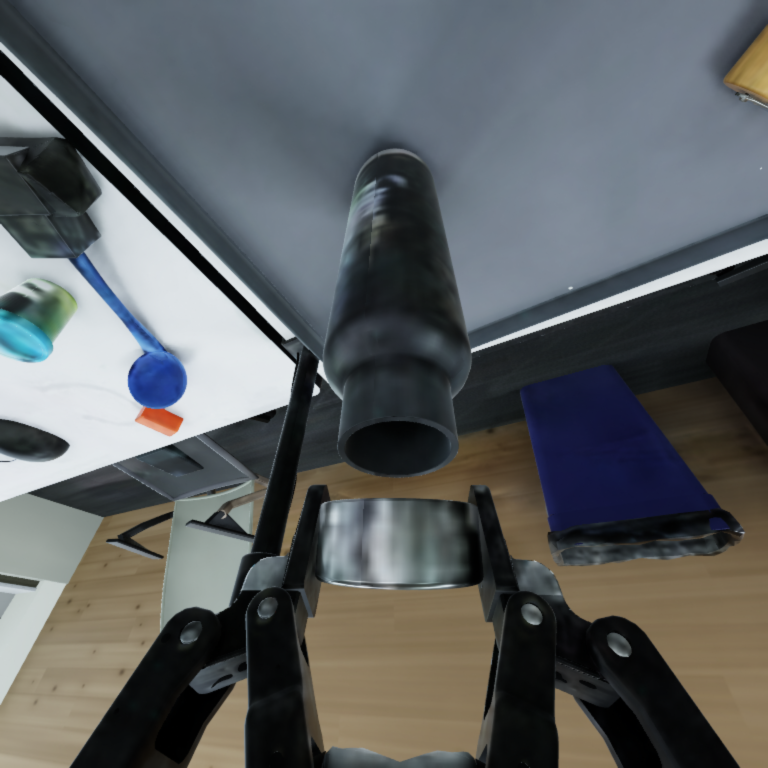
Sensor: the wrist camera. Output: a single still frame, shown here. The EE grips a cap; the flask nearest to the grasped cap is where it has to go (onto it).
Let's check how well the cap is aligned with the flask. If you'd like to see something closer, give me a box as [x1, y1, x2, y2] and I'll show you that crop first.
[230, 300, 520, 590]
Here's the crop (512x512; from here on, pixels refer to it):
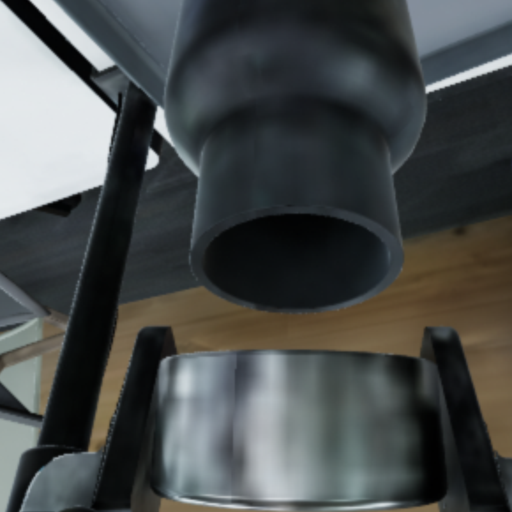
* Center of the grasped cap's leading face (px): (297, 363)
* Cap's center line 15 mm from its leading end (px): (297, 444)
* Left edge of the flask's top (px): (189, 268)
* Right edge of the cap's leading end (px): (433, 365)
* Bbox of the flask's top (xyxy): [189, 205, 404, 314]
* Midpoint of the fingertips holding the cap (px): (296, 338)
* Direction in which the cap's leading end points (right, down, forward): [0.01, -0.91, 0.41]
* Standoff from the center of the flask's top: 20.5 mm
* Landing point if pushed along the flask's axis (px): (295, 274)
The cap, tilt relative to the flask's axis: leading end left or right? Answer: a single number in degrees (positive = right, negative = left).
1
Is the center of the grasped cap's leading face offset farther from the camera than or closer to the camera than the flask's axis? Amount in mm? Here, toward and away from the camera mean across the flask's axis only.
3.5 mm farther
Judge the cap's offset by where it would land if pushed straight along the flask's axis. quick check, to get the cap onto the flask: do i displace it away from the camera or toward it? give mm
toward the camera, 3.5 mm
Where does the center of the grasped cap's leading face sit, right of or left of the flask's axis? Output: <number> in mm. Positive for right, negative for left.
-0.1
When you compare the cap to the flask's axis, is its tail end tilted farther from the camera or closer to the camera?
Farther
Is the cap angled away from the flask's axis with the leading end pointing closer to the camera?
Yes
